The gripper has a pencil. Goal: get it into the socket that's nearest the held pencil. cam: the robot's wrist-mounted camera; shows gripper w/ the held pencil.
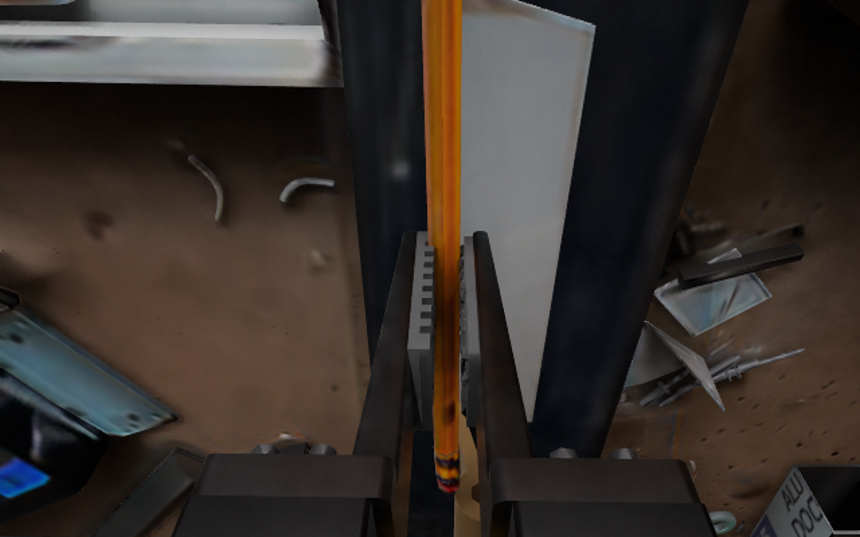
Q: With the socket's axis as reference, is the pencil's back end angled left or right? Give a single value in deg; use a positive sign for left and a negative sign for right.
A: 1.4
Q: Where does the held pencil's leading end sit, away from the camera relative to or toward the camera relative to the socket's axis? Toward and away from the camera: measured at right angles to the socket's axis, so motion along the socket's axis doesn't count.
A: toward
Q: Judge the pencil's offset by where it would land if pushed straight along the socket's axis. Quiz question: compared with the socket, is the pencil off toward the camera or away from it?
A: Toward it
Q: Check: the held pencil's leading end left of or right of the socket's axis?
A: left
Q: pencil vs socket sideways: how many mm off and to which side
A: 12 mm, left
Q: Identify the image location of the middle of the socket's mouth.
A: (483, 493)
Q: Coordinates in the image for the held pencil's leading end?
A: (449, 485)
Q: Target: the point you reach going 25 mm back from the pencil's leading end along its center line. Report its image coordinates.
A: (447, 441)
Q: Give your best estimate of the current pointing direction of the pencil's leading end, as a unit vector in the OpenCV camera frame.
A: [0.04, 0.80, 0.60]
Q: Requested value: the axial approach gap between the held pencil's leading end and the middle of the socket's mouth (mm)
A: 12
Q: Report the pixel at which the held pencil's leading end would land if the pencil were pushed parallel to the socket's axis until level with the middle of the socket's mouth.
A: (448, 504)
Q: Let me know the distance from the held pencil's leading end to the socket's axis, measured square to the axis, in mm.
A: 14
